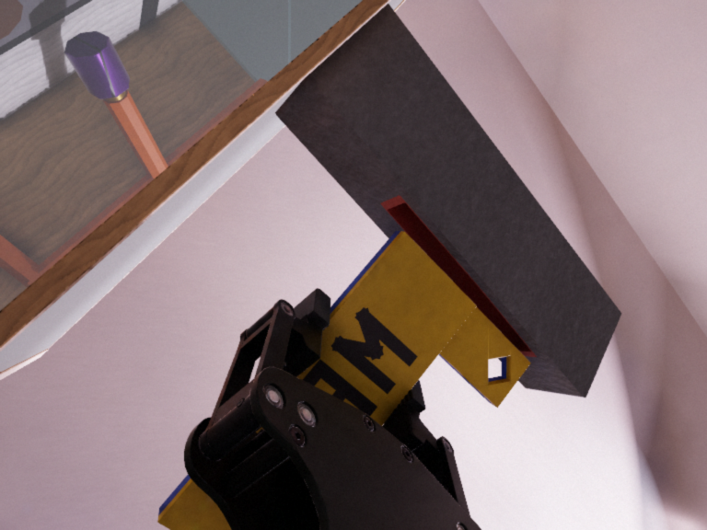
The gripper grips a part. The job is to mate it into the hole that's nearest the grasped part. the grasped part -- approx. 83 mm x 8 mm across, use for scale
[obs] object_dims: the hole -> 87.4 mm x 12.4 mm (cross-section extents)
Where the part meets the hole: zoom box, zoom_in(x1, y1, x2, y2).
zoom_in(290, 150, 630, 490)
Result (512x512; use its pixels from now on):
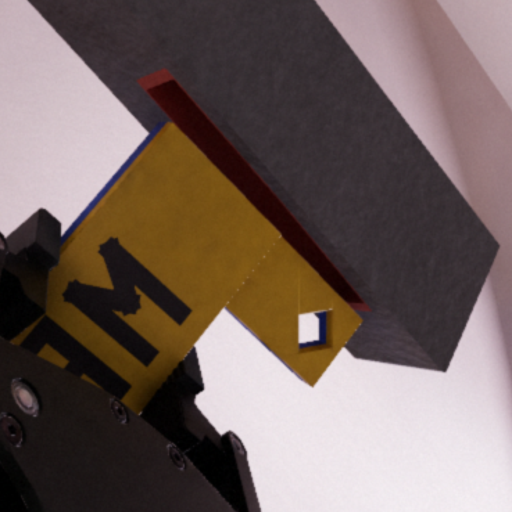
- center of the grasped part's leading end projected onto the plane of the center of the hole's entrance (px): (277, 211)
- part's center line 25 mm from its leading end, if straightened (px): (222, 300)

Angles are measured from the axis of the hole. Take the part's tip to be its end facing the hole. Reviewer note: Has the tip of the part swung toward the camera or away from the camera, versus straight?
The tip has swung 14° toward the camera.
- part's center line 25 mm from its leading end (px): (210, 298)
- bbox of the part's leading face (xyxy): [160, 121, 363, 319]

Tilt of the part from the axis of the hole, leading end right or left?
right

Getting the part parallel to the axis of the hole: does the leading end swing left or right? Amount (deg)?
left, 6°

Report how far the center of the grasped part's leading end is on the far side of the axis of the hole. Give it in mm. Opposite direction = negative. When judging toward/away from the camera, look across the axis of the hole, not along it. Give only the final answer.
0.3

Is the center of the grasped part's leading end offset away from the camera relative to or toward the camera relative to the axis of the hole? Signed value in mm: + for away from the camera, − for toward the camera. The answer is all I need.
0.3
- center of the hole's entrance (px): (261, 201)
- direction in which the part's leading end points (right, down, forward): [0.64, -0.75, 0.15]
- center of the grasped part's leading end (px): (268, 226)

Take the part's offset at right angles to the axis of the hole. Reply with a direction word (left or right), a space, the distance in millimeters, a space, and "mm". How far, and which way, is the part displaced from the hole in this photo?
right 4.9 mm

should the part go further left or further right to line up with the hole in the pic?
further left

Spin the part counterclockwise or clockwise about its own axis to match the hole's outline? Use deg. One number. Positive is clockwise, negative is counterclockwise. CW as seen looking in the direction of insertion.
0
